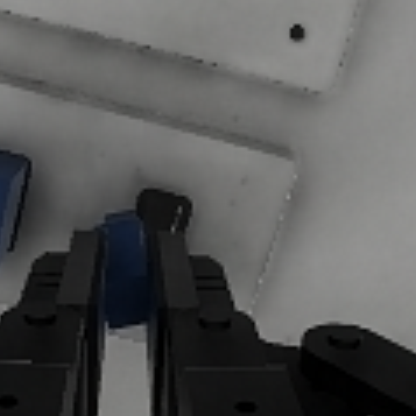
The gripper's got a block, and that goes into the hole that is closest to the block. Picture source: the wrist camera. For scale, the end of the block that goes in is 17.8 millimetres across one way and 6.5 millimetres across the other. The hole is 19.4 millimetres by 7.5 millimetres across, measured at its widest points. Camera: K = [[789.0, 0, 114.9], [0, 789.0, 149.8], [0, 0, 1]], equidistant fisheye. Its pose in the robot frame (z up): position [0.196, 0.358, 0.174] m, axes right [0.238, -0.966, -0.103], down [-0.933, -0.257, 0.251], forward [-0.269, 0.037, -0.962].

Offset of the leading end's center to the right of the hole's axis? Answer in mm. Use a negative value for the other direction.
-5
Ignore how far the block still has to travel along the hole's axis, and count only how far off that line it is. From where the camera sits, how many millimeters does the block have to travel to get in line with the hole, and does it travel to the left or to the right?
5 mm, to the right
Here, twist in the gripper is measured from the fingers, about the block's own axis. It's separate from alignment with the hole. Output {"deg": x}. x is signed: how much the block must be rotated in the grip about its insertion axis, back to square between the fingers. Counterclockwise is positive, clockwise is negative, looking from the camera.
{"deg": -14.3}
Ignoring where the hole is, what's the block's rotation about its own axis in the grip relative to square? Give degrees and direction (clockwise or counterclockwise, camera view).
14.3° counterclockwise
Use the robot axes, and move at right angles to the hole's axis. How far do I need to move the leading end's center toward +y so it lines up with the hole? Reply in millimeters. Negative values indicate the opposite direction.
-5
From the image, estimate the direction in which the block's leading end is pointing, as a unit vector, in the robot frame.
[-0.02, 0.08, -1.00]
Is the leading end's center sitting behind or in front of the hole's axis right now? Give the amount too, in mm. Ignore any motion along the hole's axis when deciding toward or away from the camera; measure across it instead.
Behind, 2 mm
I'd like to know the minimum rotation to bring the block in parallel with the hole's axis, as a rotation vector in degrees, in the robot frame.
[-4, -1, 0]
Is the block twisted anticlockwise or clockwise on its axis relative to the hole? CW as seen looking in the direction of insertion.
Anticlockwise
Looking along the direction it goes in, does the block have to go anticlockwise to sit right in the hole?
No
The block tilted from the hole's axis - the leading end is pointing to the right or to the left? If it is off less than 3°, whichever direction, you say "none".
Left
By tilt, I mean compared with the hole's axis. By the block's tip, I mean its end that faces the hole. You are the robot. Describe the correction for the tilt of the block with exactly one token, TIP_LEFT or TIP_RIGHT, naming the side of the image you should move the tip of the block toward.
TIP_RIGHT
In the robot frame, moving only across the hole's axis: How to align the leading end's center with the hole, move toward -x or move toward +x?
+x
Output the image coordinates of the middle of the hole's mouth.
(154,242)
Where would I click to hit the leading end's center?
(128,250)
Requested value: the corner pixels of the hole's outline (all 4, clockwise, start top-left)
(148,197), (182,206), (159,286), (126,277)
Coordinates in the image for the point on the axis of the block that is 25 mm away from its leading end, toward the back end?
(127,300)
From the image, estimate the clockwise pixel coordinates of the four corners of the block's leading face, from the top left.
(104,215), (134,208), (152,284), (123,290)
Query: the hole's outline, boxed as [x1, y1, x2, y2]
[126, 197, 182, 286]
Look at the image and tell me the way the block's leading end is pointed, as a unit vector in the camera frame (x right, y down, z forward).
[0.02, -0.25, 0.97]
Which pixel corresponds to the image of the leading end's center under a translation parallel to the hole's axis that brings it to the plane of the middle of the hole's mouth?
(129,245)
